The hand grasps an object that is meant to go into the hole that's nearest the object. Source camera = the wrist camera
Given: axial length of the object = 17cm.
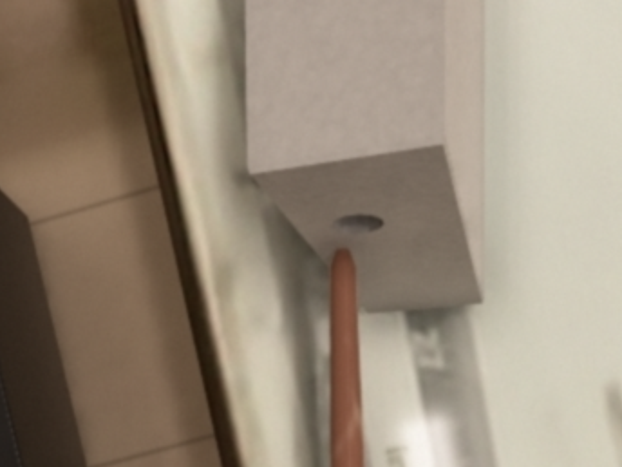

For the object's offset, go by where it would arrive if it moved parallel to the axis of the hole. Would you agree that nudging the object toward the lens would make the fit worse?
No
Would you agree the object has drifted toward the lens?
No
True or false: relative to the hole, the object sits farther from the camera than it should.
True
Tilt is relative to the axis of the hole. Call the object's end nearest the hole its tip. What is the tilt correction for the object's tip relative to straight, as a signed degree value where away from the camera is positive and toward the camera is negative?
+8°
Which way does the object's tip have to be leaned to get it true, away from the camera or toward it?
Away
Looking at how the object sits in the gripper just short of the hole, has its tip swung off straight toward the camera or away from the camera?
Its tip has swung 8° toward the camera.
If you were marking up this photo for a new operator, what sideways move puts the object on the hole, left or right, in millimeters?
Right, 1.7 mm
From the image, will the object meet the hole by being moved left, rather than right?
No
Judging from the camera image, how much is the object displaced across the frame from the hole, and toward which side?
1.7 mm toward the left
